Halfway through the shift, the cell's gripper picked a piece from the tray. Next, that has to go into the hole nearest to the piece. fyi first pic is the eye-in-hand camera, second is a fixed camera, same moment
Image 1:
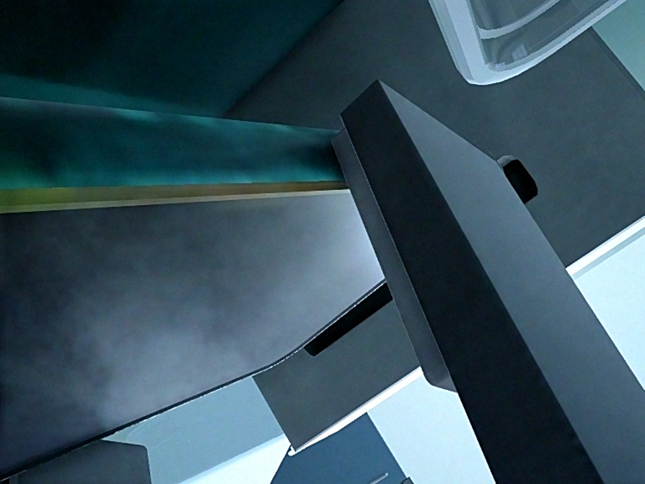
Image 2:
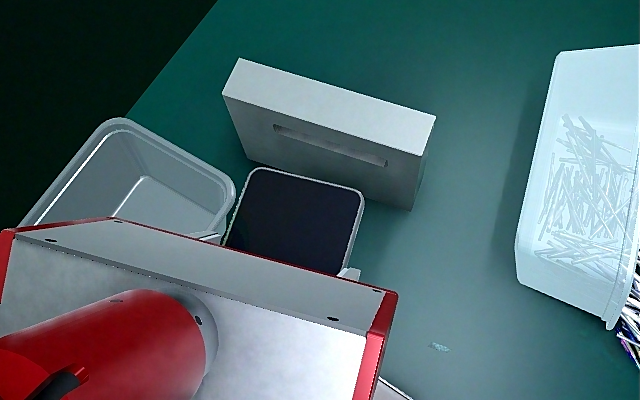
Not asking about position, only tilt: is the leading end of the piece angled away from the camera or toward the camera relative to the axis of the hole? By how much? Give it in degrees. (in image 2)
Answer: Away, 4°
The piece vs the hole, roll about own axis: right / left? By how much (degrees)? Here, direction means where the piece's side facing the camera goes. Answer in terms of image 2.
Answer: Left, 1°
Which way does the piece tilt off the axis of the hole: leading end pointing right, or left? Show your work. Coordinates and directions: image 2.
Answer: Leading end at x=309, y=179
50 mm back along its center line: x=285, y=250
If it were straight, that would be at x=280, y=249
The difference has a component of 5.5 px right
At about 1.62 px/mm, that's 5.5 / 1.62 = 3.4 mm
Its back end leans asin(3.4 / 50) = 4° that way, so its leading end points left
Final answer: Left
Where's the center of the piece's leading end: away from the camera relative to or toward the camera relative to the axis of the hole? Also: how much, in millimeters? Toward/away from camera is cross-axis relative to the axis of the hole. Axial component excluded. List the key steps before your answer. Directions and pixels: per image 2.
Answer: Image 2: leading end at x=309, y=179, hole at x=329, y=145
Image 1: leading end at x=378, y=263, hole at x=404, y=261
Let g be the gap along the axis, d the offset away from image 2's camera, and s the offset to the right in image 2
s ≈ -3.6 mm
In image 2 it looks 25.1 mm out along the axis: 0.92 g + 0.4 d = 25.1
In image 1 it looks 0.1 mm across the axis (down is positive): -0.95 d + 0.32 s = 0.1
Solving: g = 27.9 mm, d = -1.3 mm
Final answer: Toward, 1.3 mm
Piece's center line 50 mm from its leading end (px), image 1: x=262, y=292
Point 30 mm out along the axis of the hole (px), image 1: x=360, y=263
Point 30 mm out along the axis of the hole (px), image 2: x=313, y=185
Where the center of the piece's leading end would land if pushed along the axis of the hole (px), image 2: x=324, y=142
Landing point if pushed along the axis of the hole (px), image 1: x=418, y=260
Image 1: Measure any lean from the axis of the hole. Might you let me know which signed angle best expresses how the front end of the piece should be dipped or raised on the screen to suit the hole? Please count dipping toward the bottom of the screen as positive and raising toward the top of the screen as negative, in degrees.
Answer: +5°
